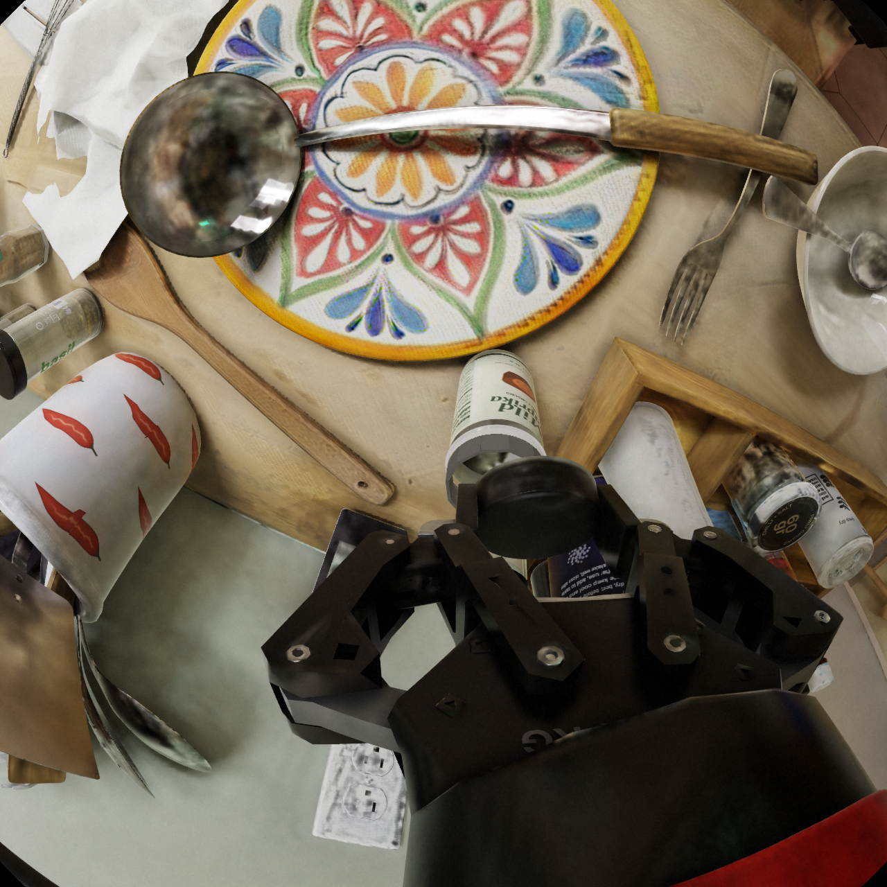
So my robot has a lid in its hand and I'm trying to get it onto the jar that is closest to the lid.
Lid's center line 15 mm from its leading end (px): (537, 528)
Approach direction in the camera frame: [0.10, -0.58, 0.81]
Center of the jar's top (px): (496, 490)
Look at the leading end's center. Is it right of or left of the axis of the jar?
Right
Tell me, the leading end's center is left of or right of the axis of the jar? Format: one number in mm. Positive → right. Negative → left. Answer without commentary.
15.8
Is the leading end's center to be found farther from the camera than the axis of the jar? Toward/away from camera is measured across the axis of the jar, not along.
No
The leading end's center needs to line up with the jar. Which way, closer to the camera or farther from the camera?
Farther
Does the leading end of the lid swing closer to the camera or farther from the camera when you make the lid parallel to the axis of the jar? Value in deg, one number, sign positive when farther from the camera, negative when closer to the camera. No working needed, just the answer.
12
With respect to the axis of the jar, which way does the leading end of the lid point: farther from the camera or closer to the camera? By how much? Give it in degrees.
Closer, 12°
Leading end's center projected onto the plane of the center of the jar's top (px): (532, 476)
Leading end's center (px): (534, 496)
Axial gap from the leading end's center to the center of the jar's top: 12.5 mm
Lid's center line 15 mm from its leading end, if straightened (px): (536, 523)
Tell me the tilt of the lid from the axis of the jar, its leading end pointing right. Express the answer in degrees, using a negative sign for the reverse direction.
-1
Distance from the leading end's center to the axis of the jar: 17.0 mm
